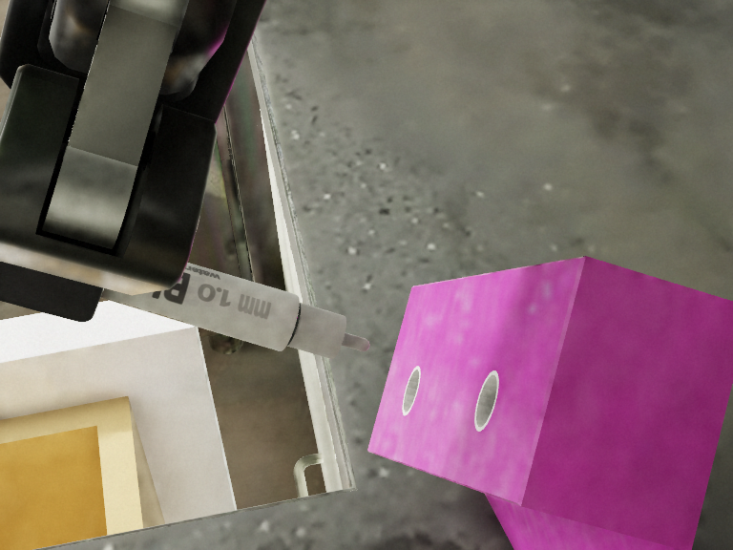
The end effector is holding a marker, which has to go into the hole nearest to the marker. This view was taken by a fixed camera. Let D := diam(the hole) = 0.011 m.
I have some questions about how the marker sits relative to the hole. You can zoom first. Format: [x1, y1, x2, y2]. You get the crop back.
[200, 120, 610, 530]
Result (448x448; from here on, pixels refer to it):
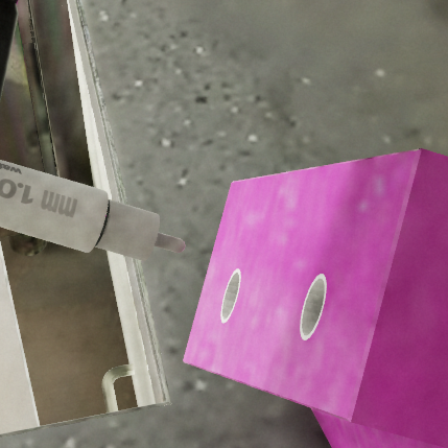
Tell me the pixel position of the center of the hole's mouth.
(313, 306)
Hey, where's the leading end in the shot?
(184, 247)
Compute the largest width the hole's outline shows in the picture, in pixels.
59 px
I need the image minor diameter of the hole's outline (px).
17 px
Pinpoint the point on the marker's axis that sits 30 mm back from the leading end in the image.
(34, 203)
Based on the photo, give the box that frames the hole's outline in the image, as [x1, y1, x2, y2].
[302, 278, 324, 335]
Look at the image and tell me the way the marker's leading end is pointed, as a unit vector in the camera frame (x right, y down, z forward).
[0.92, 0.29, 0.26]
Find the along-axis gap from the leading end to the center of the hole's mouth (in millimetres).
24.8 mm
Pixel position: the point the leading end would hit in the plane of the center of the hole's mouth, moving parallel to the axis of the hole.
(306, 282)
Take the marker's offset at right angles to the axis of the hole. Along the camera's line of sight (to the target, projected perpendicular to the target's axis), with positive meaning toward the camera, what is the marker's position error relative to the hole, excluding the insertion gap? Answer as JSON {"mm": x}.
{"mm": -8.6}
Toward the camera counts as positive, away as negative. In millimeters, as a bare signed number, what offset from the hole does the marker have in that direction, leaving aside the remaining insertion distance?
-8.6
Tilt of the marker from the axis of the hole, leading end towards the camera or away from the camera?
Away
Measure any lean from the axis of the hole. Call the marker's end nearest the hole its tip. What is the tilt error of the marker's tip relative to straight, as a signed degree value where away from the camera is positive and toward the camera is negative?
+4°
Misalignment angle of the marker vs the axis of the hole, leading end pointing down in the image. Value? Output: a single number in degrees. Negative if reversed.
+1
